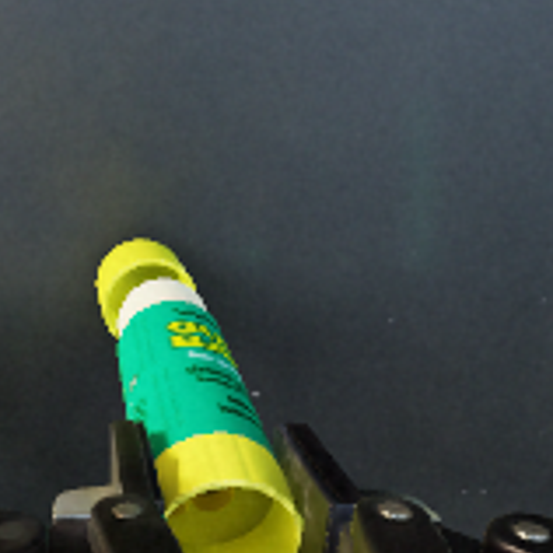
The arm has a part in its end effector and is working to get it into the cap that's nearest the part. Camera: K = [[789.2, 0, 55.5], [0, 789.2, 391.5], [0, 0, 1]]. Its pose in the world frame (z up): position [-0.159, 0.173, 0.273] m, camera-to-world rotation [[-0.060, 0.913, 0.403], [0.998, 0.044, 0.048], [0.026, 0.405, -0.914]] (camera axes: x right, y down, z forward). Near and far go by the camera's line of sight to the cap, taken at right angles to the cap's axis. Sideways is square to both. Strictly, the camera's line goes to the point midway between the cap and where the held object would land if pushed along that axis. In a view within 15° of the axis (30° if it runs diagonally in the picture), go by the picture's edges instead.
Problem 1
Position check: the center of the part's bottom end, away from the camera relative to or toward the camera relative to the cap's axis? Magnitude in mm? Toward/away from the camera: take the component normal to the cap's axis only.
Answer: 1 mm away
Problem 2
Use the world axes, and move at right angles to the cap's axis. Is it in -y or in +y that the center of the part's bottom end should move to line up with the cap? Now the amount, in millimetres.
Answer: 2 mm -y
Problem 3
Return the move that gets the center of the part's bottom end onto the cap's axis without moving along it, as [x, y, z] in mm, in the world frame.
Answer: [0.1, -1.8, 0.0]
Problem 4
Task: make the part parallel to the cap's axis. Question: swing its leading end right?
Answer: no
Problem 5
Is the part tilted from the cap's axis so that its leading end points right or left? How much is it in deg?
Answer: 3.6° right
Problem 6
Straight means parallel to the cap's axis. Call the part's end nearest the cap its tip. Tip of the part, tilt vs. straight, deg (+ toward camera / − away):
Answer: 3.5°
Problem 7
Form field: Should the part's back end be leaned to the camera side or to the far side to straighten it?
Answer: The back end should be leaned 3.5° to the camera side.
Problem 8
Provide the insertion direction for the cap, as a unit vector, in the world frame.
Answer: [0.00, 0.00, -1.00]
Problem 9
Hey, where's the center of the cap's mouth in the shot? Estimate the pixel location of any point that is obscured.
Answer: (150, 305)
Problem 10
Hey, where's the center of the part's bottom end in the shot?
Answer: (160, 315)
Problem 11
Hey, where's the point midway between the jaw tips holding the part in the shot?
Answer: (205, 465)
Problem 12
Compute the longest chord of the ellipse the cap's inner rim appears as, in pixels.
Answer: 86
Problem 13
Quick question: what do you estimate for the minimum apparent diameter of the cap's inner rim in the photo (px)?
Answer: 79
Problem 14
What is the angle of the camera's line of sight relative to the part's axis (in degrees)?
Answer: 24.2
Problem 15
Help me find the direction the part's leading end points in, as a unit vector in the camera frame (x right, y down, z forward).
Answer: [0.00, -0.48, 0.88]
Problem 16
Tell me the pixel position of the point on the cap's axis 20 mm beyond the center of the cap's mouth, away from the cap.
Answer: (159, 325)
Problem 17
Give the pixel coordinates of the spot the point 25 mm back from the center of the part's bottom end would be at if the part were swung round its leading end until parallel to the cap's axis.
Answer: (173, 343)
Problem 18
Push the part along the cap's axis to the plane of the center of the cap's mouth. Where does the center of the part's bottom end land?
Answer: (155, 305)
